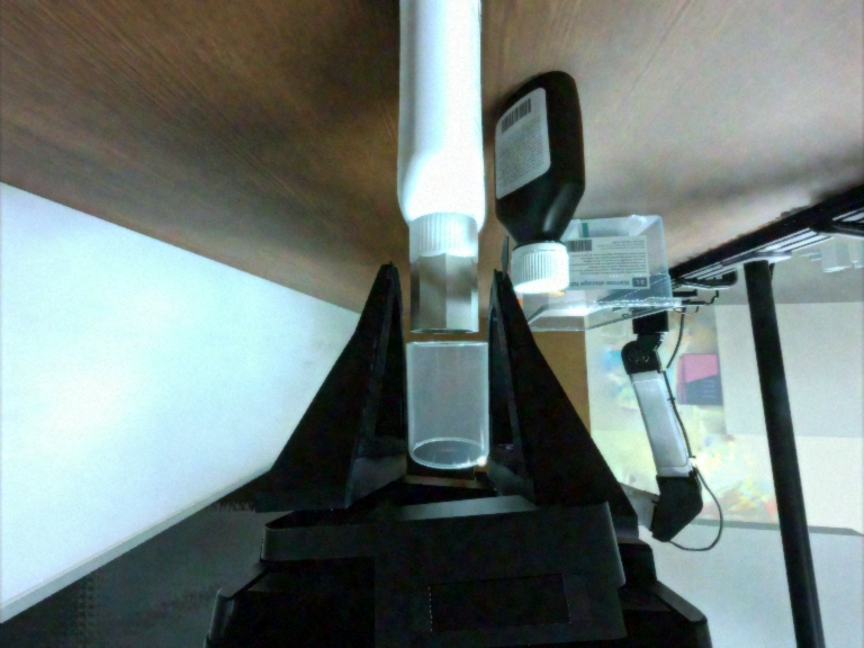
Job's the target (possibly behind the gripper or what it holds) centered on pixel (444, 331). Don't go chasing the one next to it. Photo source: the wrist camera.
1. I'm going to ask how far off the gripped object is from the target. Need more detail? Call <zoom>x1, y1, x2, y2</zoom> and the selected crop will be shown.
<zoom>350, 300, 580, 530</zoom>
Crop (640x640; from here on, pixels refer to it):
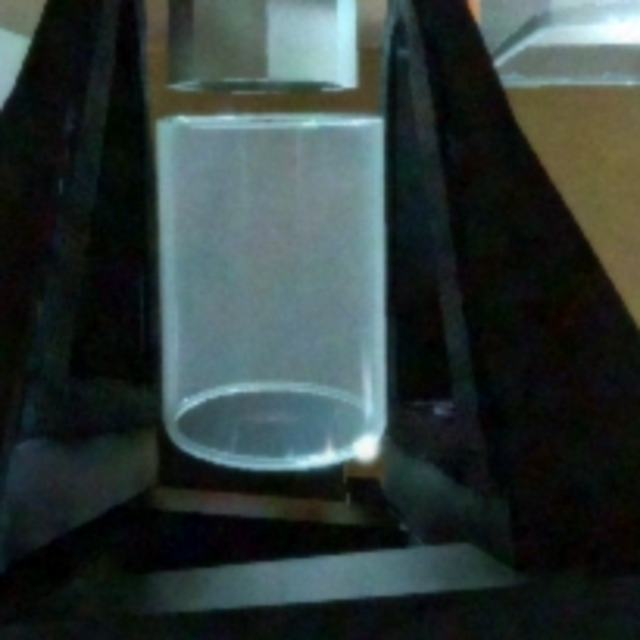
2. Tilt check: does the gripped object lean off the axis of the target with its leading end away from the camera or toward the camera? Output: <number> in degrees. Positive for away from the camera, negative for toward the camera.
-4
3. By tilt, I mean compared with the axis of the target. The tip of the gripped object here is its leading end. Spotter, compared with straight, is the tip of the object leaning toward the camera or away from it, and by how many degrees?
Toward the camera, 4°
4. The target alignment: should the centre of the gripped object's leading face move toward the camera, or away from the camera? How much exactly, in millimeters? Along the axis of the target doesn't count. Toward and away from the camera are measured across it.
Unclear from this view: somewhere between 13.0 mm toward and 10.0 mm away. I'd look again from closer, or from another side.
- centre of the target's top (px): (262, 86)
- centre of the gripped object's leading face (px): (269, 117)
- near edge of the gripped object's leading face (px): (269, 120)
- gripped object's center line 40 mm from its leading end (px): (274, 412)
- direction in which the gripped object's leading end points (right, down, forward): [-0.02, -1.00, 0.03]
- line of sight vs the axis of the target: 86°
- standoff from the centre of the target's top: 4.0 mm
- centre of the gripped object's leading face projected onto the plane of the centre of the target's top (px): (268, 87)
